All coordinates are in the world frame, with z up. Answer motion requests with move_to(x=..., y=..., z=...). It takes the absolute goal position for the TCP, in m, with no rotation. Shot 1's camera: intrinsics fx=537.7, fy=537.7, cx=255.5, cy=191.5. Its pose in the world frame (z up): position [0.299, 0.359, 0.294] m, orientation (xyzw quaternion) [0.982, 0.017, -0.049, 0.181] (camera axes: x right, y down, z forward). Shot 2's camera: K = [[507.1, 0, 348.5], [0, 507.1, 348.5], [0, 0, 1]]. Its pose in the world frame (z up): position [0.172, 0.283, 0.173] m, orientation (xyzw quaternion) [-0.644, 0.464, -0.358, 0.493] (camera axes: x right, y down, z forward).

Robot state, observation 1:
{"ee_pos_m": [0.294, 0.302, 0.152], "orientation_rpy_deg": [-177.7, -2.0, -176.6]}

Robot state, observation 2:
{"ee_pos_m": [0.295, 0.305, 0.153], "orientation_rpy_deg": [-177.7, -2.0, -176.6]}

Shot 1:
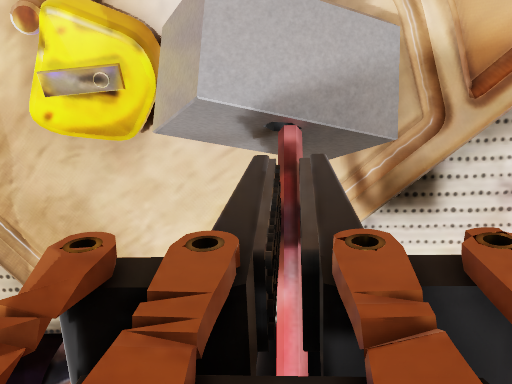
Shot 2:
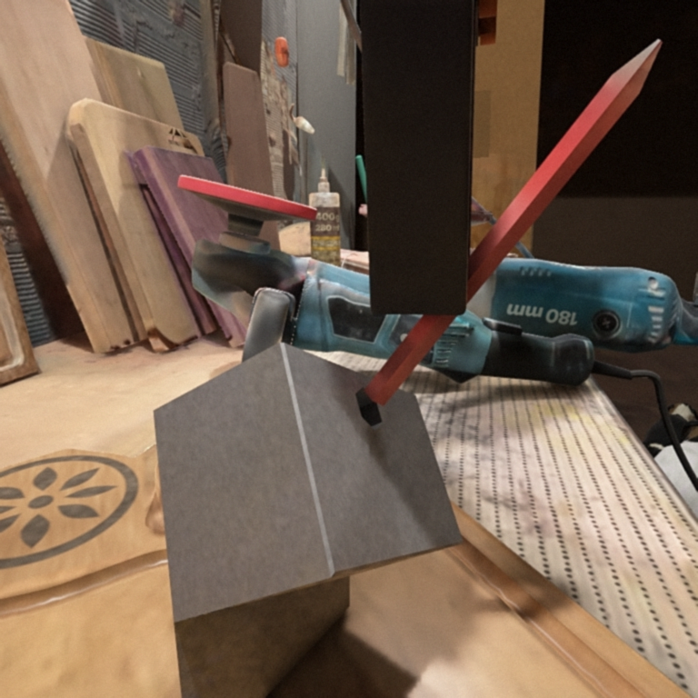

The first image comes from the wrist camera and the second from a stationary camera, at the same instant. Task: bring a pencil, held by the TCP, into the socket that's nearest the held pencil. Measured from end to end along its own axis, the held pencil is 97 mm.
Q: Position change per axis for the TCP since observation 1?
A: [0.001, 0.003, 0.001]

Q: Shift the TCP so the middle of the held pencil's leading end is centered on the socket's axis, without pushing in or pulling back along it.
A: move_to(x=0.292, y=0.304, z=0.151)

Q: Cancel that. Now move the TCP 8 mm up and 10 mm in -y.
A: move_to(x=0.295, y=0.295, z=0.161)
